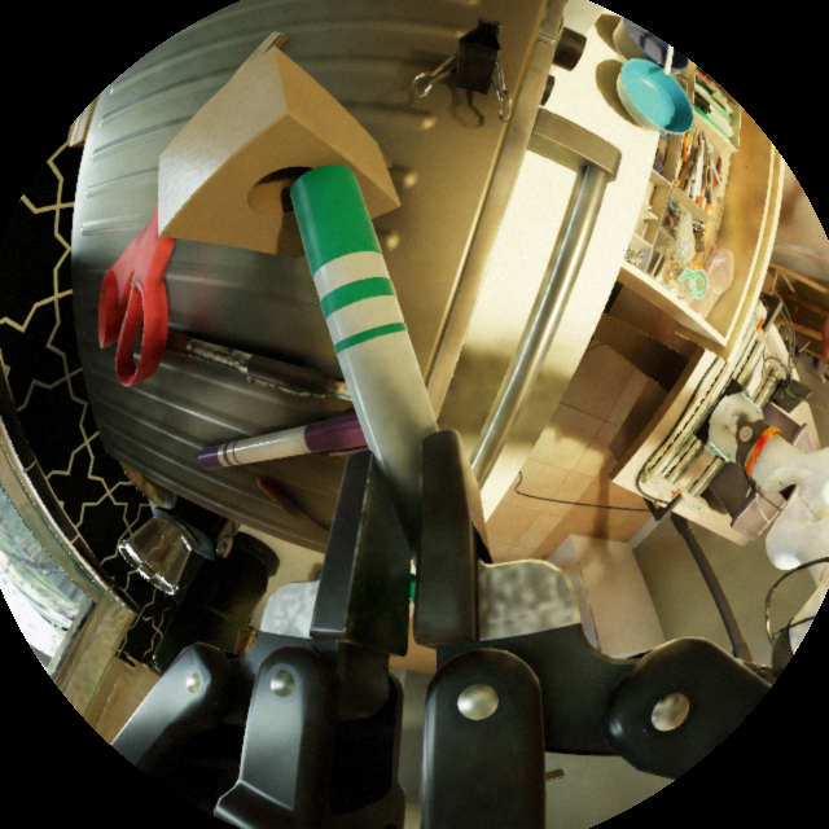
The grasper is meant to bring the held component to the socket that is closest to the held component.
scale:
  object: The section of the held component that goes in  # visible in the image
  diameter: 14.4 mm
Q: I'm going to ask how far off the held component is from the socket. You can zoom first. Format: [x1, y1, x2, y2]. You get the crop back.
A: [120, 80, 480, 440]
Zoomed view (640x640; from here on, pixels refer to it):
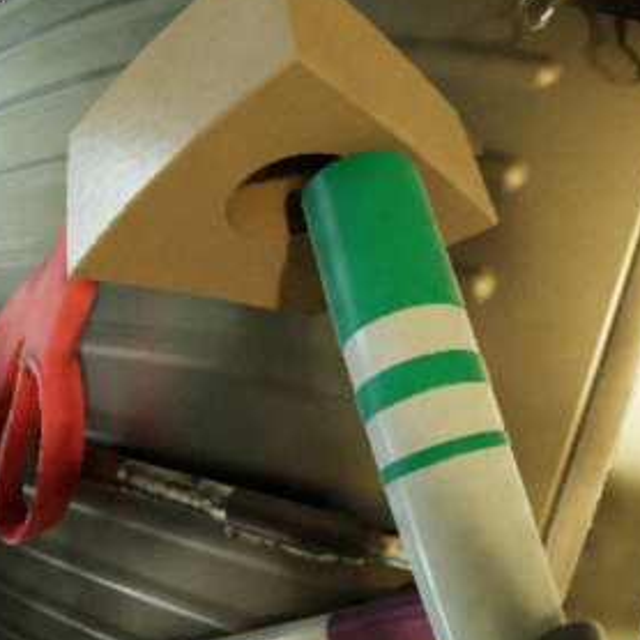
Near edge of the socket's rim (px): (281, 158)
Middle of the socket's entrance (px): (295, 198)
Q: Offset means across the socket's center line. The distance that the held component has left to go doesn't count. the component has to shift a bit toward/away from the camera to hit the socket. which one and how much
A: toward, 0.9 mm
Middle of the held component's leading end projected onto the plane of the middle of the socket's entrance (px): (359, 184)
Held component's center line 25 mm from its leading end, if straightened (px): (410, 360)
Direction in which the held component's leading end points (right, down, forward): [-0.31, -0.94, -0.16]
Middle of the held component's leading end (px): (359, 186)
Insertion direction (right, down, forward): [-0.29, -0.94, -0.17]
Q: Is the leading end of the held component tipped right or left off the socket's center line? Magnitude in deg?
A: 1° left
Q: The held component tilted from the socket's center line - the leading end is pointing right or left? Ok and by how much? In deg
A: 1° left
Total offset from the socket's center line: 7.9 mm
